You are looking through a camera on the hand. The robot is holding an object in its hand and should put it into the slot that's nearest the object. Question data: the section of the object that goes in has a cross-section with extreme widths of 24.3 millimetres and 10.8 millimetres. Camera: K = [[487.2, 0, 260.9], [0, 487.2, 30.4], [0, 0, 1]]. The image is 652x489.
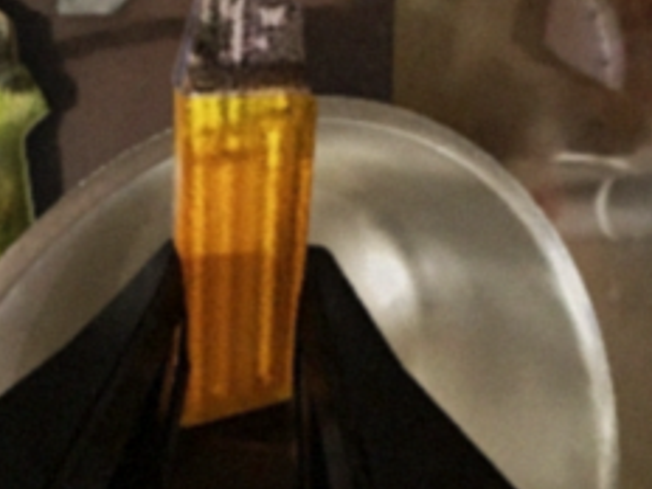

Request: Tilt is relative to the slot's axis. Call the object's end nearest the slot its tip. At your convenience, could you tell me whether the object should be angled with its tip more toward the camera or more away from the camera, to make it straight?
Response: Away
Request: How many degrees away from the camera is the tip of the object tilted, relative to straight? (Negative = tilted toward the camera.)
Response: -1.7°
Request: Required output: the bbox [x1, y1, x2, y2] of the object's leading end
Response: [168, 360, 290, 430]
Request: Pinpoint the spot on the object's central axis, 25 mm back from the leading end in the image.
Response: x=238, y=279
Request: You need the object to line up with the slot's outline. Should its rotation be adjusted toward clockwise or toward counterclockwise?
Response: It should be adjusted toward clockwise.
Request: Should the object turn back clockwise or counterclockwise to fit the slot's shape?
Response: clockwise
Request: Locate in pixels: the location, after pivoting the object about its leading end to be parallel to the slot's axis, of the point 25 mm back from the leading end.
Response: x=268, y=294
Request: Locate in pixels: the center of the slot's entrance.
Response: x=240, y=404
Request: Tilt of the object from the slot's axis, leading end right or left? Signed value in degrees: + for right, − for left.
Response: +14.4
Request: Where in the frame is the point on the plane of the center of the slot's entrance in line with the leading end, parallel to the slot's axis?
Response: x=224, y=403
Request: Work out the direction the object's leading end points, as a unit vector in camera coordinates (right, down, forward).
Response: [-0.09, 0.98, 0.16]
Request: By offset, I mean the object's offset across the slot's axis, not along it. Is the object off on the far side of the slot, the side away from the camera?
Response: No
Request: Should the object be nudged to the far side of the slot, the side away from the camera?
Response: Yes
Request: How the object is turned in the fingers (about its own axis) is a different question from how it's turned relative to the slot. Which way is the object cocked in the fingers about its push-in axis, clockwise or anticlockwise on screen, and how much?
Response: anticlockwise, 18.9°
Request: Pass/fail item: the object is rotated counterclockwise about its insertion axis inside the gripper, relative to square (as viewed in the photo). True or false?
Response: True
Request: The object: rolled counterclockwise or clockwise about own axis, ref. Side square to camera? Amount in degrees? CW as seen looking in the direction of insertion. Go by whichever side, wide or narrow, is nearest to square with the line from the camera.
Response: 18.4 deg counterclockwise
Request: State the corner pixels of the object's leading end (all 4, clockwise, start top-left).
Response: x=168, y=380, x=272, y=360, x=290, y=405, x=176, y=430
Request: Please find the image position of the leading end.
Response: x=228, y=392
